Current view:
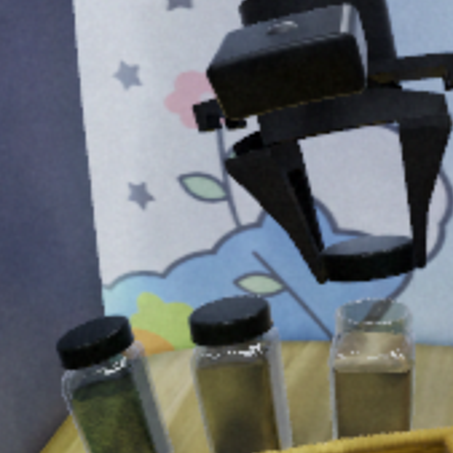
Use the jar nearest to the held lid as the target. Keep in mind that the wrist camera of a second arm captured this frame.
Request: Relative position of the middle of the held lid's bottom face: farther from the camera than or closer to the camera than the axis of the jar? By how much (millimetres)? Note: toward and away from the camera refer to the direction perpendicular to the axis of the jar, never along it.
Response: Can't tell exactly from this view: probably between 21.0 mm closer and 5.0 mm closer. A closer look or another angle would help.
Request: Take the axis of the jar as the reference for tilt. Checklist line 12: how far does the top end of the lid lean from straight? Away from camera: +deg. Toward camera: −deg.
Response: 4°
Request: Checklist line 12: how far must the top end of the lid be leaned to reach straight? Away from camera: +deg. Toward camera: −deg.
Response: -4°
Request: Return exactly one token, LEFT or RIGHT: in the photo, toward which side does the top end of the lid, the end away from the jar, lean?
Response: LEFT
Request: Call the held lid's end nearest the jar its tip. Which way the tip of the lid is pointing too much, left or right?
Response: It points too much to the right.
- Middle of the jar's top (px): [372, 310]
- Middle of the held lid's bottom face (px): [370, 269]
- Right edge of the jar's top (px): [412, 309]
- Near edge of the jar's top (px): [373, 324]
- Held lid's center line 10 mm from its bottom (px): [367, 250]
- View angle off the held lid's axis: 76°
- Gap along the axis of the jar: 24.8 mm
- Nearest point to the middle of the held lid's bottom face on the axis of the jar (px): [372, 265]
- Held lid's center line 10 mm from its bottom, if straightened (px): [370, 250]
